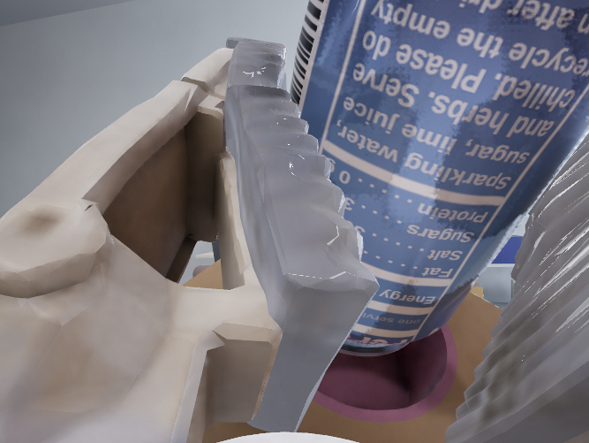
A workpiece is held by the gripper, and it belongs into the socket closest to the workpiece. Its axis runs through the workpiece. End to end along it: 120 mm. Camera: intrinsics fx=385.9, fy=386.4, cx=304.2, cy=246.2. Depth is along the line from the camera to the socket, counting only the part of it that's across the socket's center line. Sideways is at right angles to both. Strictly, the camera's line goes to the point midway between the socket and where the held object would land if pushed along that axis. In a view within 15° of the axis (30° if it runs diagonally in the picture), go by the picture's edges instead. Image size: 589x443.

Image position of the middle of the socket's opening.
[357, 320]

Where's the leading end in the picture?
[345, 289]

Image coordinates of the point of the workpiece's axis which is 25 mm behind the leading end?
[369, 234]

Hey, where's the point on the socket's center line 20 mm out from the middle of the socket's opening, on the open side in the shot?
[374, 283]

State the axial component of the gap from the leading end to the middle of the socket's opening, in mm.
13.5 mm

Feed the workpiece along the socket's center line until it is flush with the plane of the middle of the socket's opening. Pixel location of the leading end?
[335, 314]

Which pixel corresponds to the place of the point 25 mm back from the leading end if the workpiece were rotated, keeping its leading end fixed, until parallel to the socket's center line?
[368, 233]

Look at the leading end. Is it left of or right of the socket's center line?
left

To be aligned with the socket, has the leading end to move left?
no

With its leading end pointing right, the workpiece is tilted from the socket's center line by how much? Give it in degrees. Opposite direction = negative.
-1

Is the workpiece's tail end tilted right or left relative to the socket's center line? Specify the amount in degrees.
right, 1°

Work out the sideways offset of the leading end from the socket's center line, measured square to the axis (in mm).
8.3 mm
